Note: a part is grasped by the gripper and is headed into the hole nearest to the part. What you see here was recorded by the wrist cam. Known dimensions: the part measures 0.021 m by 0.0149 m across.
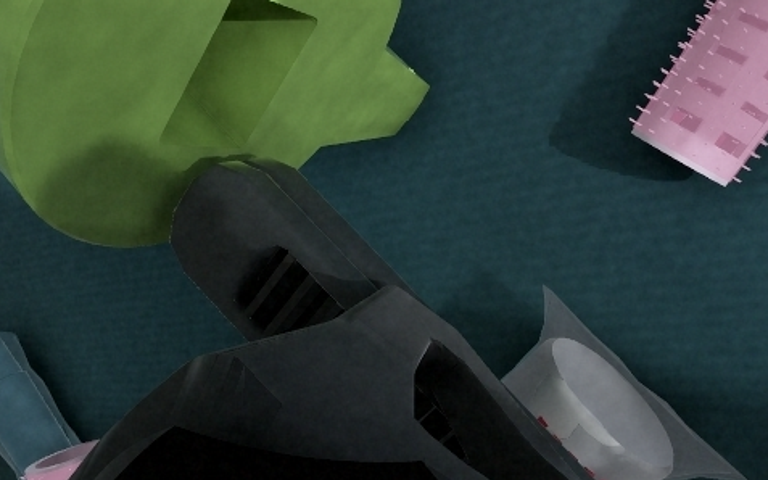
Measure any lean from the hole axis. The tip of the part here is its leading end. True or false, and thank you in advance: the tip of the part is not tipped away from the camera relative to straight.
True
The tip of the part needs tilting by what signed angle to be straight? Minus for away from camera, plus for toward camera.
-6.1°
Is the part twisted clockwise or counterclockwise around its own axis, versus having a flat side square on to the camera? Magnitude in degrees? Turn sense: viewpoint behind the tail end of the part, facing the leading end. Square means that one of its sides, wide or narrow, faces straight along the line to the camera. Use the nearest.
34.0 degrees counterclockwise
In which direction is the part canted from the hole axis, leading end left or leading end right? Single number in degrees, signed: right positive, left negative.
-0.3
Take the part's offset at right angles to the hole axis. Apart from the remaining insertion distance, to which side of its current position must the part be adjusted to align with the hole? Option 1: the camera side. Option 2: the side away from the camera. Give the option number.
1
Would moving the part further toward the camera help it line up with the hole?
Yes
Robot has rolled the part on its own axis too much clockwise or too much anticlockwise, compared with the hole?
anticlockwise
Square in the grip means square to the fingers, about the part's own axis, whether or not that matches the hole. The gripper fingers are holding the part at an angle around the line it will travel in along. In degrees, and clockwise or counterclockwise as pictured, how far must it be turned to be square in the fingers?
7.7 degrees, clockwise
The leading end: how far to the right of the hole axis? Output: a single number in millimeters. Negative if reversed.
-15.5
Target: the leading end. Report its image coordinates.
(211, 189)
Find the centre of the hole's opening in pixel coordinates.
(240, 79)
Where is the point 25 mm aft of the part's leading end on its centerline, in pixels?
(314, 298)
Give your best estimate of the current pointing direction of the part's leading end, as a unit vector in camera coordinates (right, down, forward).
[-0.69, -0.72, 0.10]
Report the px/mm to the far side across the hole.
3.9
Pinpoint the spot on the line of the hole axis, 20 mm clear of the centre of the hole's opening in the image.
(322, 164)
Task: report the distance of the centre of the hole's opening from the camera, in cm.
11.3 cm
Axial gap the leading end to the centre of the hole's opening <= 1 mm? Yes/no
no
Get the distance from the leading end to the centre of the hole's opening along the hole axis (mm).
7.1
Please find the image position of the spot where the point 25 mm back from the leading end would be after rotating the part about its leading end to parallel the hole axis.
(309, 297)
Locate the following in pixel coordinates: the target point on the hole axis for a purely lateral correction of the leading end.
(268, 108)
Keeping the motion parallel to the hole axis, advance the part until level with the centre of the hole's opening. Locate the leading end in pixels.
(185, 161)
